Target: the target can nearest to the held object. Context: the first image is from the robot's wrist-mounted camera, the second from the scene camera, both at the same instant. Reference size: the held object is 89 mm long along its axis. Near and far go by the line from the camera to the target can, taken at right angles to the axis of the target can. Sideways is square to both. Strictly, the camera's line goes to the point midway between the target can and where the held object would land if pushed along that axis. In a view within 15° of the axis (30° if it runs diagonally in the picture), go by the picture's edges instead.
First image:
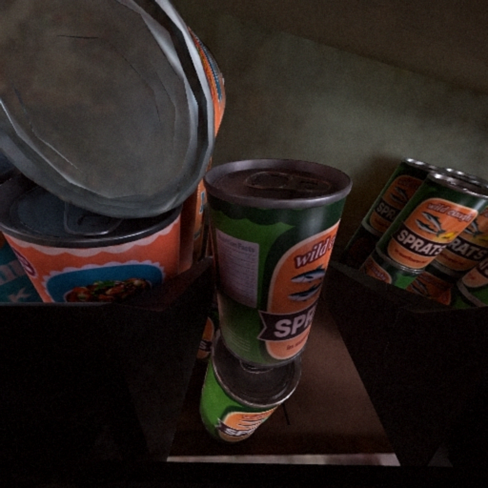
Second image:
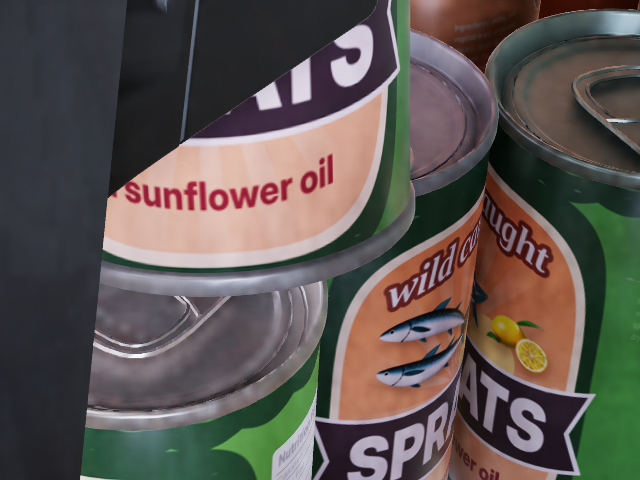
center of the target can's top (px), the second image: (136, 285)
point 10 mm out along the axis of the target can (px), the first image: (261, 342)
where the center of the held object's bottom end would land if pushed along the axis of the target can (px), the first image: (259, 330)

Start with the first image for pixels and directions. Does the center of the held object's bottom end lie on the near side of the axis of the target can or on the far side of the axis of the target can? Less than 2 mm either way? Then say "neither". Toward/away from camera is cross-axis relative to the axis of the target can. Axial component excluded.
far side
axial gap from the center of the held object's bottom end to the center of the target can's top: 8.8 mm
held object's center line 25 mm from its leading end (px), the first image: (265, 293)
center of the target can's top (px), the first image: (257, 350)
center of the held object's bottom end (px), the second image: (222, 212)
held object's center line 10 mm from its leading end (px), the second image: (219, 145)
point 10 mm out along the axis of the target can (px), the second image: (136, 227)
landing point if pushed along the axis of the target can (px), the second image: (221, 262)

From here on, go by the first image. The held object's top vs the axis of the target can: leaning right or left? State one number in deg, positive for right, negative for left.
-13
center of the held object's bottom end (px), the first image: (263, 322)

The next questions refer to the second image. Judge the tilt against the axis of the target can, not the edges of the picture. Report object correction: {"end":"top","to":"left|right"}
{"end":"top","to":"right"}

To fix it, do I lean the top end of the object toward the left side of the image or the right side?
Right side
